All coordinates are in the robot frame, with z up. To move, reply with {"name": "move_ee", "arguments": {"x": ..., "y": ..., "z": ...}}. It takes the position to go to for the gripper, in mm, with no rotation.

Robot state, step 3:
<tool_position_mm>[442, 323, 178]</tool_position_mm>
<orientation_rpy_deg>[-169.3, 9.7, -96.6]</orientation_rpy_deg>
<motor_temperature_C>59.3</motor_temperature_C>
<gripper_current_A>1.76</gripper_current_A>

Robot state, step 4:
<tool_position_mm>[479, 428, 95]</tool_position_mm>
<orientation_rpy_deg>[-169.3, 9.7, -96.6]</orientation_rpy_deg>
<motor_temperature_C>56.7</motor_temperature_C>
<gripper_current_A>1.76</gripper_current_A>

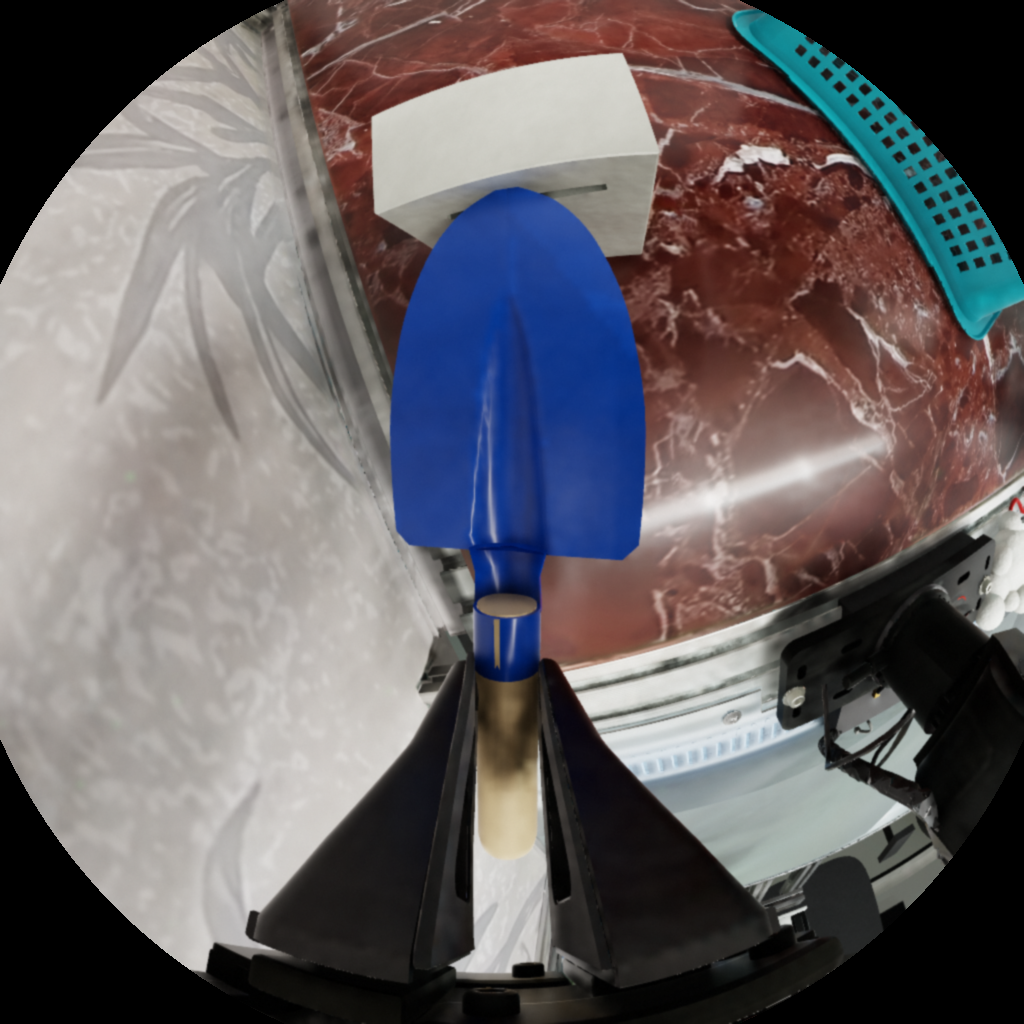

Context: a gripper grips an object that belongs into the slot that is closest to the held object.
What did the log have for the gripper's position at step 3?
[442, 323, 178]
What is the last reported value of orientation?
[-169.3, 9.7, -96.6]
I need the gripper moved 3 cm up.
{"name": "move_ee", "arguments": {"x": 479, "y": 428, "z": 125}}
